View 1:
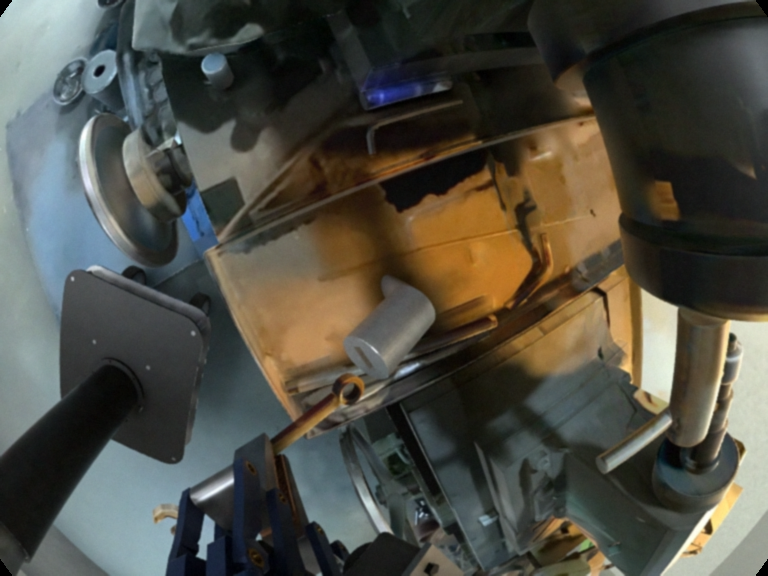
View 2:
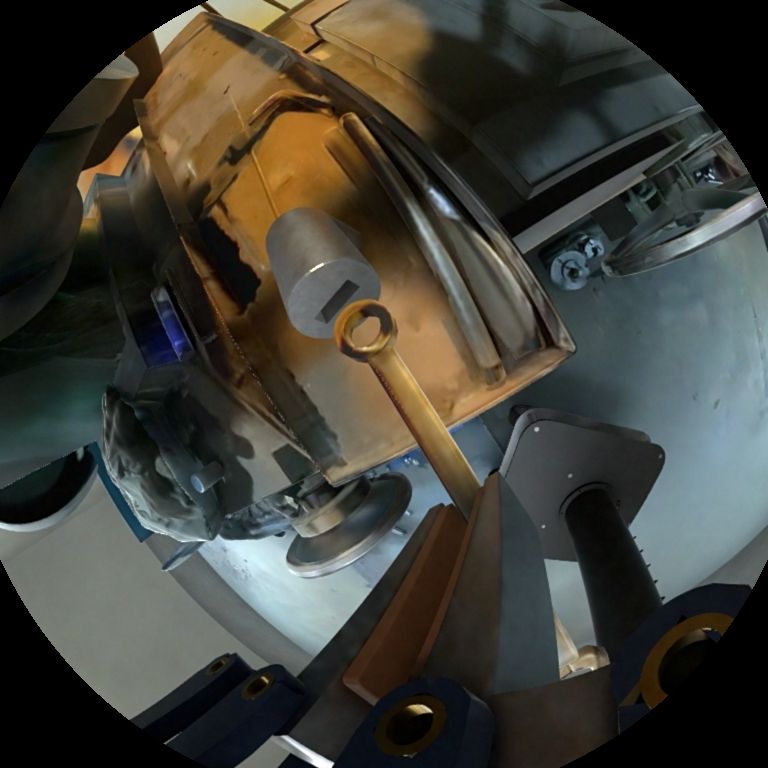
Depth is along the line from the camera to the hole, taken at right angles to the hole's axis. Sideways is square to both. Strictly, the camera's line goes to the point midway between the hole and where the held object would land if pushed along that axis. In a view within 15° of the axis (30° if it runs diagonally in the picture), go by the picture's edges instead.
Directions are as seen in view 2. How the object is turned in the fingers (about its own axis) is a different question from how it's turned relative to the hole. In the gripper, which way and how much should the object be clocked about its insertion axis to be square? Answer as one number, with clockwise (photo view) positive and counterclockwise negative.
-13°

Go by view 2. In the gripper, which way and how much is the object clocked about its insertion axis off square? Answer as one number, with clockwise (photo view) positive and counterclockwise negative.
13°

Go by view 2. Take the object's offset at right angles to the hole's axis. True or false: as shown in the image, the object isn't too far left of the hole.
True

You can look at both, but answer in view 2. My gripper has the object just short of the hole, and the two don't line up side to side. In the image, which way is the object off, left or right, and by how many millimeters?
Right, 3.1 mm

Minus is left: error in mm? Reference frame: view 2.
3.1 mm

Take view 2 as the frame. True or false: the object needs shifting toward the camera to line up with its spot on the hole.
False

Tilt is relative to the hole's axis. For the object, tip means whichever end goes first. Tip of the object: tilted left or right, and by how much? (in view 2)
Left by 2°

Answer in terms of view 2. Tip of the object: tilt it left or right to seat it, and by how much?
Right by 2°

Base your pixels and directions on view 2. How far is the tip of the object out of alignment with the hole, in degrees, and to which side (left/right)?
2 degrees, left

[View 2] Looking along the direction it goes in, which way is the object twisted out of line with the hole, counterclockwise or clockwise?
It's twisted 14° clockwise out of line.

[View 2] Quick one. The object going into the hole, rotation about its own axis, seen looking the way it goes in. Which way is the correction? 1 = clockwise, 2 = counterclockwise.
2

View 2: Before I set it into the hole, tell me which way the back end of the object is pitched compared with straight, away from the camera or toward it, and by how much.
Away from the camera by 11°
